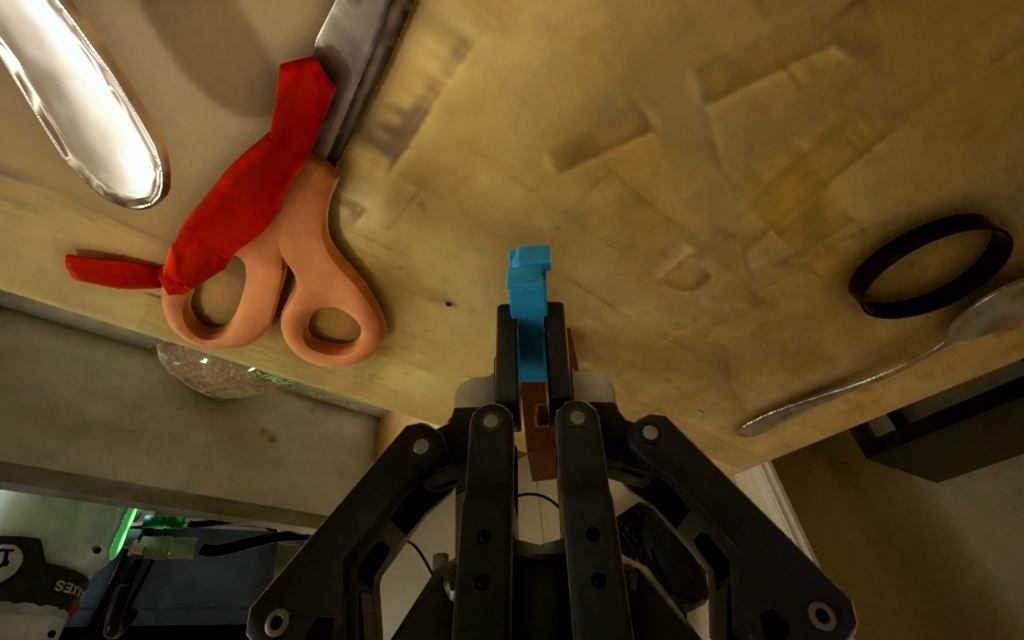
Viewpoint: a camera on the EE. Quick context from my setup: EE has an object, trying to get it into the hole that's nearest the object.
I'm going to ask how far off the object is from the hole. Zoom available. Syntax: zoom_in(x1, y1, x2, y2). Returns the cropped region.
zoom_in(410, 250, 620, 460)
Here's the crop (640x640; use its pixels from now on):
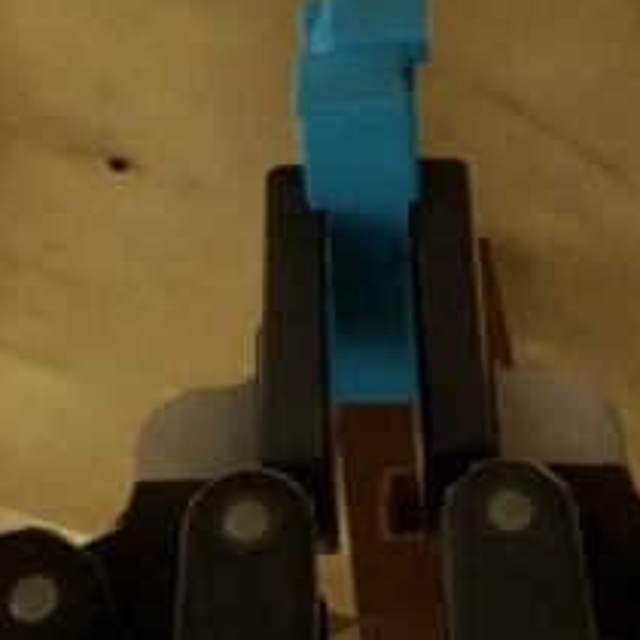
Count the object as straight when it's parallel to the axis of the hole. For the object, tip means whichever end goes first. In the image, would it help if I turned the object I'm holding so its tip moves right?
Yes
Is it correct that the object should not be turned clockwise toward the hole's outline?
Yes
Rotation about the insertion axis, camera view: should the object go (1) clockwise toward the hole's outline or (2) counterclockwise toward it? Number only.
2
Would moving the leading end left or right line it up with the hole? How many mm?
right, 5.0 mm
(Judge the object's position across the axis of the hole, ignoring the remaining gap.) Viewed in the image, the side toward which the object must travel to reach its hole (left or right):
Right
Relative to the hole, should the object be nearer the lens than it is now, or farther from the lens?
Nearer
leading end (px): (379, 375)
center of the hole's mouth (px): (430, 499)
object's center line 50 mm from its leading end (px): (355, 81)
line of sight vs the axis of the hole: 29°
